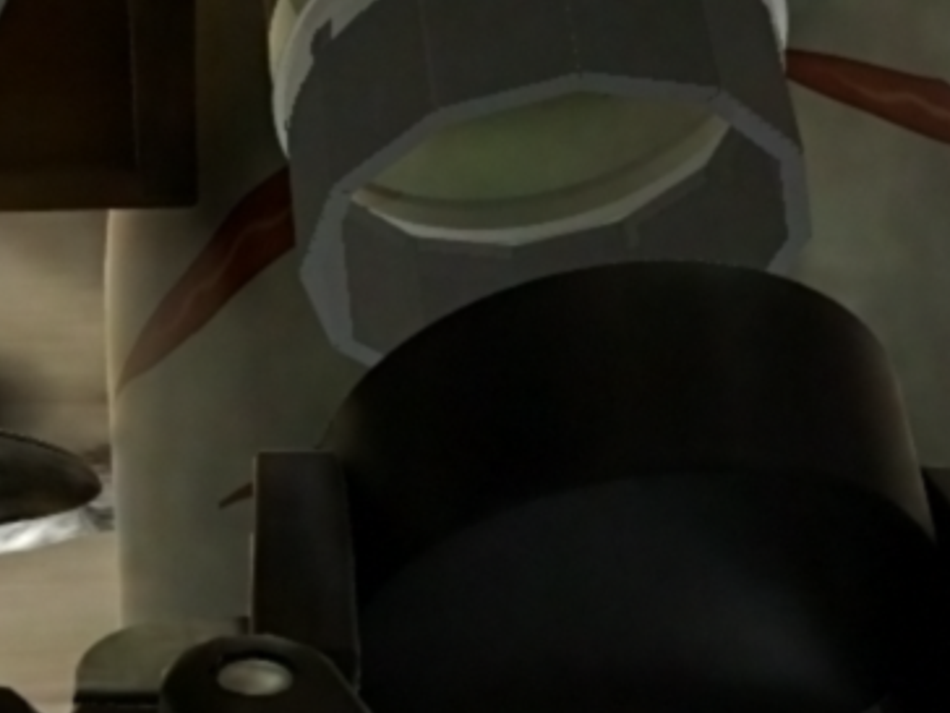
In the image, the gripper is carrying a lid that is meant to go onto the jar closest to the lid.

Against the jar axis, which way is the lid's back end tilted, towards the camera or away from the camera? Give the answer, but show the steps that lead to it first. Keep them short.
If it were straight, the lid would be seen about 58° from end-on
It's seen about 52° from end-on
Its back end leans 58 - 52 = 6° towards the camera, so its leading end points away from the camera
Answer: towards
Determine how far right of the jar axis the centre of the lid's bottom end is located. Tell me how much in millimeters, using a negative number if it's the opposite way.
0.9
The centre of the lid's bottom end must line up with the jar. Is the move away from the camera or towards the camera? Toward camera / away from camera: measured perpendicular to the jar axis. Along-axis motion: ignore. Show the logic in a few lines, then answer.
Leading end at (600, 464), jar at (557, 258)
Gap along the axis ≈ 16.4 mm
Pushed straight on, it lands at (576, 310)
Its miss has a component of 54.6 px away from the camera
Scale that way ≈ 6.94 px/mm
Offset = 54.6 / 6.94 = 7.9 mm
Answer: towards
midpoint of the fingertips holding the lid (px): (603, 553)
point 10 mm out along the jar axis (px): (571, 352)
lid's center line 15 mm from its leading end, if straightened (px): (624, 617)
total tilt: 6°
